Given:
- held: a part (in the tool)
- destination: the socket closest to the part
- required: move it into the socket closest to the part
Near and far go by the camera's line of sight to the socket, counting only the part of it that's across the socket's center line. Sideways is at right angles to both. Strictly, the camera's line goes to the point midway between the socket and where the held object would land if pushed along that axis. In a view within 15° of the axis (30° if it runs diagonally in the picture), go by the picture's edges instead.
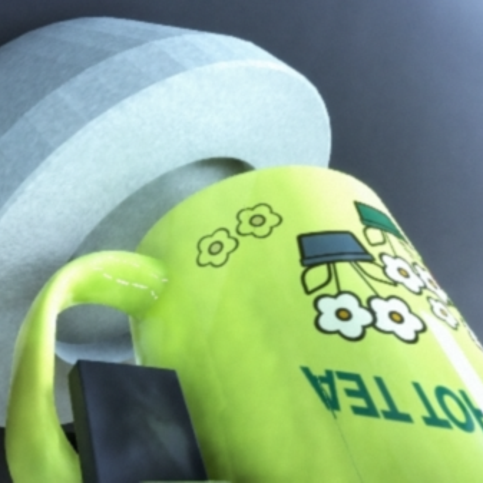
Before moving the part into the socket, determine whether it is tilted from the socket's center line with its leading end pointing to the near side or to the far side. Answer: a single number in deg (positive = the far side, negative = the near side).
16

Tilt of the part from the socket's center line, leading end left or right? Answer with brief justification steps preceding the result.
Leading end at (257, 269)
50 mm back along its center line: (316, 416)
If it were straight, that would be at (384, 391)
The difference has a component of 66.6 px left
At about 3.88 px/mm, that's 66.6 / 3.88 = 17.2 mm
Its back end leans asin(17.2 / 50) = 20° that way, so its leading end points right
So: Right

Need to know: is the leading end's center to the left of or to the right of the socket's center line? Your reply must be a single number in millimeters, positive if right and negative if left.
21.0

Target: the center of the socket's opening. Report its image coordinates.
(166, 269)

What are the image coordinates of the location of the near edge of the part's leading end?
(204, 185)

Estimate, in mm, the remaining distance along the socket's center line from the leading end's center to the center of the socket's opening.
21.3 mm

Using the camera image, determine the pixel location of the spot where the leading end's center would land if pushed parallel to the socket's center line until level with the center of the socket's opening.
(214, 227)
